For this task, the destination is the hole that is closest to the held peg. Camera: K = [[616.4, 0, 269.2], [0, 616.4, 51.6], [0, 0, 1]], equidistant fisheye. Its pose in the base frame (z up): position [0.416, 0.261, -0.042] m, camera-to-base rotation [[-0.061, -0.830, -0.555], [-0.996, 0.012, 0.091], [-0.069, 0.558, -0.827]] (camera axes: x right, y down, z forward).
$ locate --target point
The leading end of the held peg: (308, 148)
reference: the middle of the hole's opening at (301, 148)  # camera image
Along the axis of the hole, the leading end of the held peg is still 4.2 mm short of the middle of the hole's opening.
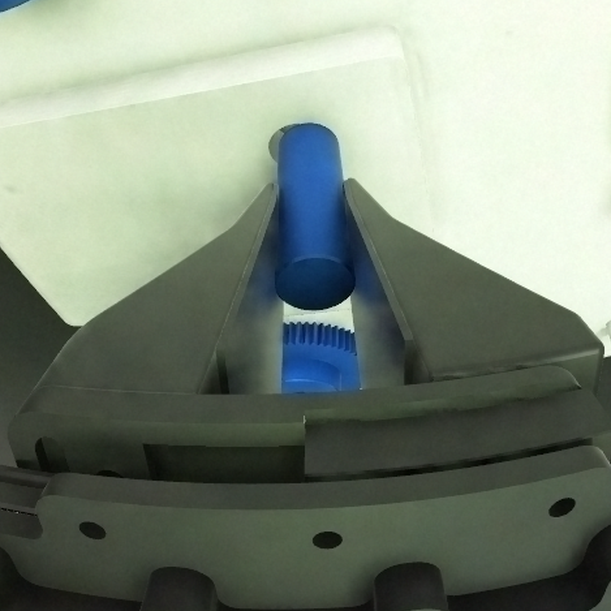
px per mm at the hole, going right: 3.8
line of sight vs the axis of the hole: 43 degrees
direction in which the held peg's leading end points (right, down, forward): [0.03, -0.40, 0.92]
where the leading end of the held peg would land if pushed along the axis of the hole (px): (309, 137)
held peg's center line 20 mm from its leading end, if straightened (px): (306, 206)

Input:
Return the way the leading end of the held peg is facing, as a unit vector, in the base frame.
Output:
[-0.18, 0.05, -0.98]

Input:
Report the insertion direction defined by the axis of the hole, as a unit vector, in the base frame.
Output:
[0.00, 0.00, -1.00]

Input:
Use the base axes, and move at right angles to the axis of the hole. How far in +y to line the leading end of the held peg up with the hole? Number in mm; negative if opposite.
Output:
2

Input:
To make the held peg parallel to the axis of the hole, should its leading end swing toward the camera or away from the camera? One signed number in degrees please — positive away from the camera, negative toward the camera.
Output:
-10

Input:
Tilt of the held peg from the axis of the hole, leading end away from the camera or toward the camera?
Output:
away

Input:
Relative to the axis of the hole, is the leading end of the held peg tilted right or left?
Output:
left

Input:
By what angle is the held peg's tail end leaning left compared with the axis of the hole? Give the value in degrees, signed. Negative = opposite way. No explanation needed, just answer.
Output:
-2

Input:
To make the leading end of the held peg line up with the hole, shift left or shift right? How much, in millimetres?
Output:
2 mm left

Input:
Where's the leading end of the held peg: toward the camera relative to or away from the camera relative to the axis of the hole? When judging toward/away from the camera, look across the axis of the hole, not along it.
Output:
toward
